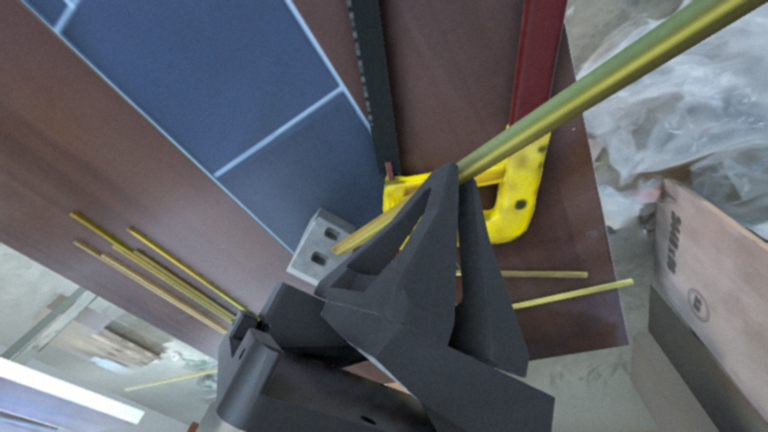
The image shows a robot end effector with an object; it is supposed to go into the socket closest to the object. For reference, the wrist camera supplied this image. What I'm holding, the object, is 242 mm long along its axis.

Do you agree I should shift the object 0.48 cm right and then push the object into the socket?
No. That move goes the wrong way. Swing the object's tail end 8° left and 4° toward the bottom of the picture, pivoting on its leading end. Shift the object 0.48 cm left. Then guide it straight in.
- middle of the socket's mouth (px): [320, 258]
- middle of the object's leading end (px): [337, 251]
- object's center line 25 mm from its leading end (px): [352, 241]
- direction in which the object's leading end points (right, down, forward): [-0.57, 0.38, 0.73]
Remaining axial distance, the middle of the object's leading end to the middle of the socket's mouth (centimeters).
Hard to tell from this far: about 1.80 to 4.40 cm. A closer look would settle it.
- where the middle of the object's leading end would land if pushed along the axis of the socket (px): [325, 260]
